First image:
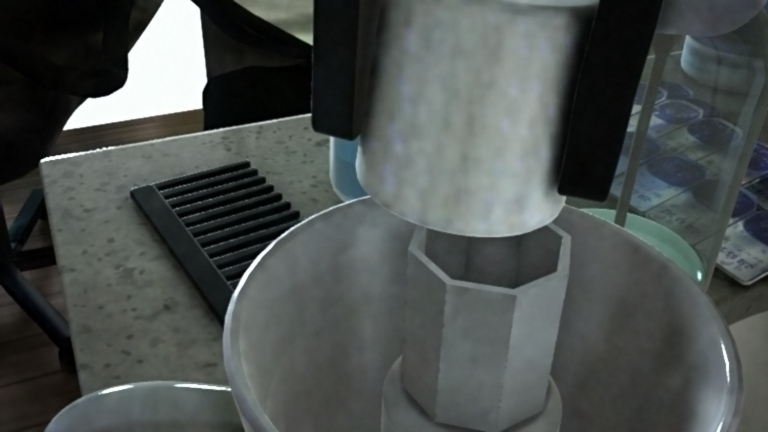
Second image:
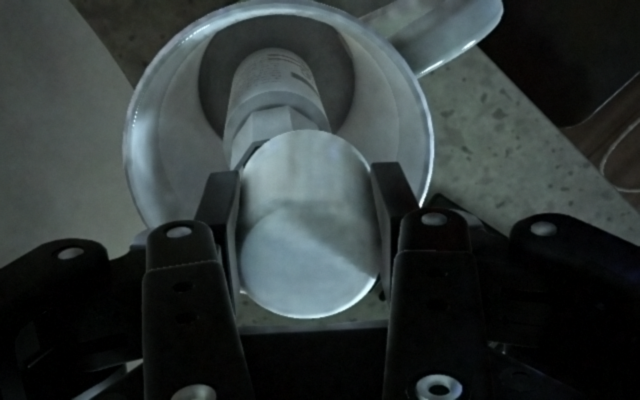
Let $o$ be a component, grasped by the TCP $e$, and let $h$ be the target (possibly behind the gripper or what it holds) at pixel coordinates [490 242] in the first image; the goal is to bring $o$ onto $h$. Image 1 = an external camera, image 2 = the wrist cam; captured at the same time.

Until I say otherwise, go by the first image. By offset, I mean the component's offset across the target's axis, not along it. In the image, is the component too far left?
Yes

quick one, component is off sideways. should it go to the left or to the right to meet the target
to the right

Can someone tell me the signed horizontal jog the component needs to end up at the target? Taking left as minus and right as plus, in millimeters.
+6.4 mm

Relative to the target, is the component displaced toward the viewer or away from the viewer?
Toward the viewer

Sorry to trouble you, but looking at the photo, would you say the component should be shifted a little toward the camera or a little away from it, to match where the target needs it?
away

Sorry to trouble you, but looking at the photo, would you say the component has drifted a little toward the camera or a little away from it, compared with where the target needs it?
toward

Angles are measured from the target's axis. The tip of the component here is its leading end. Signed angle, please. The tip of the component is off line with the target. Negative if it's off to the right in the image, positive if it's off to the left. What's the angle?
5.1°

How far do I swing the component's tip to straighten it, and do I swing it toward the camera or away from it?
5.8°, away from the camera
